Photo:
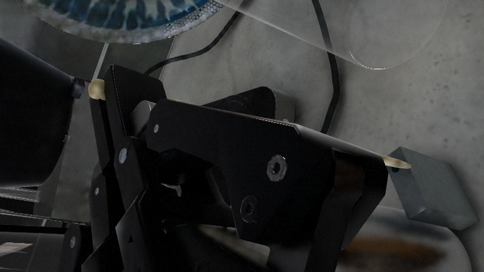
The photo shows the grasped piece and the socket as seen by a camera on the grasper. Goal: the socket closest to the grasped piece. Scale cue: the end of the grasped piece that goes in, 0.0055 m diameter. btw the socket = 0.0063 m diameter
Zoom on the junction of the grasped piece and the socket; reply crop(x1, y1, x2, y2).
crop(370, 130, 470, 230)
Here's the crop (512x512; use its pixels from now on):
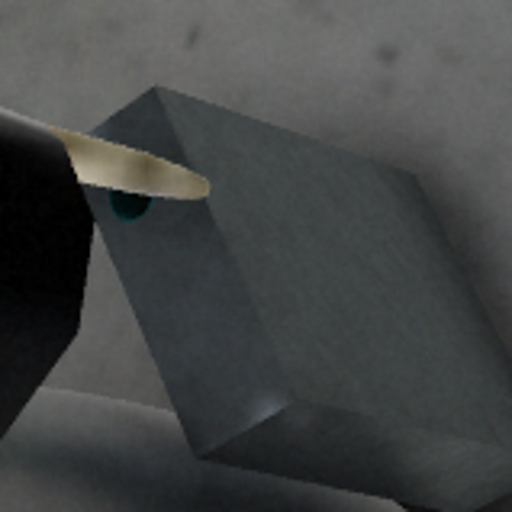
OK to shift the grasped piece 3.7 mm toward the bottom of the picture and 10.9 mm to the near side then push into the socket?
No. That move goes the wrong way. Swing the grasped piece's back end 8 deg to the far side, pivoting on its leading end. Shift the grasped piece 3.7 mm toward the bottom of the picture and 10.9 mm to the far side. Then guide it straight in.
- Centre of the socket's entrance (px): [131, 196]
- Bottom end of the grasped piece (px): [203, 188]
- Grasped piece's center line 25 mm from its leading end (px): [101, 163]
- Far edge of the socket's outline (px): [111, 190]
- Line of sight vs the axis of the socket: 38 deg
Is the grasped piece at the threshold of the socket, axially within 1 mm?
Yes
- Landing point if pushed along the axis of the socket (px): [206, 189]
